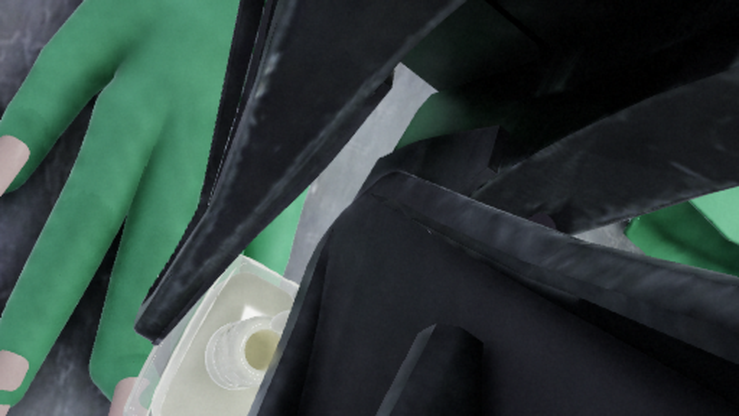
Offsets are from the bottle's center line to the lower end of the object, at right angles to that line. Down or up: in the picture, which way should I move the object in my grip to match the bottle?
down
